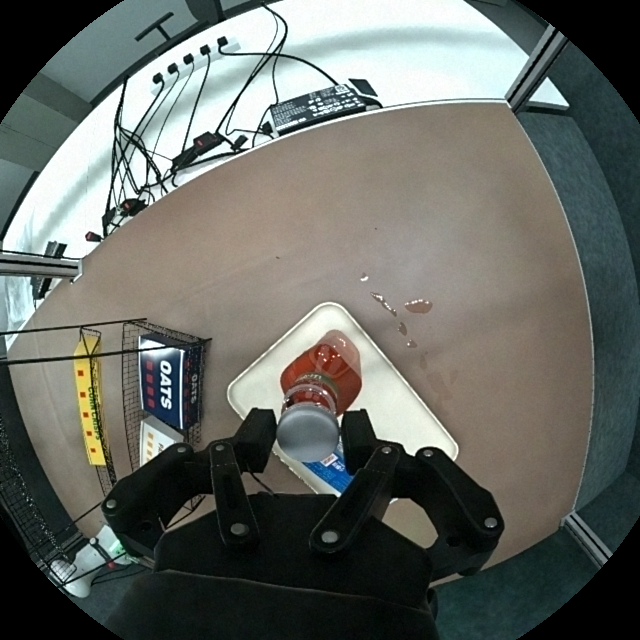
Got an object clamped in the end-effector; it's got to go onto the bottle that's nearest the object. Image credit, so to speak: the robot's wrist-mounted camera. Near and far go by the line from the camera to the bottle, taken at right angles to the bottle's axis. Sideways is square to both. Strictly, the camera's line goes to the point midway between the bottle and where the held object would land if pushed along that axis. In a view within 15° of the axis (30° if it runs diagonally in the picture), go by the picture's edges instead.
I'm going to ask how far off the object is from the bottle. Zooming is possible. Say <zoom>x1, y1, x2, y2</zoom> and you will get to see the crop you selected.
<zoom>250, 350, 380, 480</zoom>
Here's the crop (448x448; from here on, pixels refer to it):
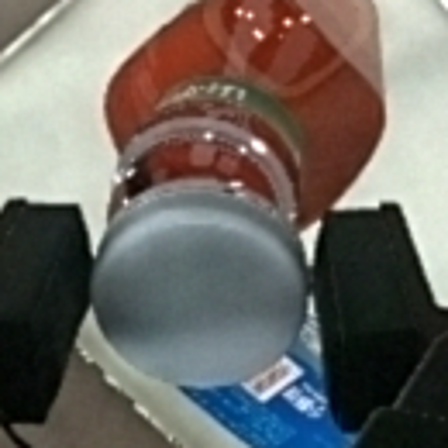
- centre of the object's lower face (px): (201, 274)
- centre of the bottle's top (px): (189, 230)
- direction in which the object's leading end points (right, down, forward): [0.02, -0.10, 1.00]
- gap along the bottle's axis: 17.0 mm
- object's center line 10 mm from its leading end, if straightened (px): (192, 299)
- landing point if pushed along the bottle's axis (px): (216, 238)

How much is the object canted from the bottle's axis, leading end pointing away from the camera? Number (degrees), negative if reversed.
0

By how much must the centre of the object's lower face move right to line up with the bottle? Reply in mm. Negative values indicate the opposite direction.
-5.8

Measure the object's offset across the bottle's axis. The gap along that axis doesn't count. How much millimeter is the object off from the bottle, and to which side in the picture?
5.8 mm to the right

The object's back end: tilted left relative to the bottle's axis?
no

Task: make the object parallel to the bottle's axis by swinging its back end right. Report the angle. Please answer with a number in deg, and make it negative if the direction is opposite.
-7
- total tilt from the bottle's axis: 7 deg
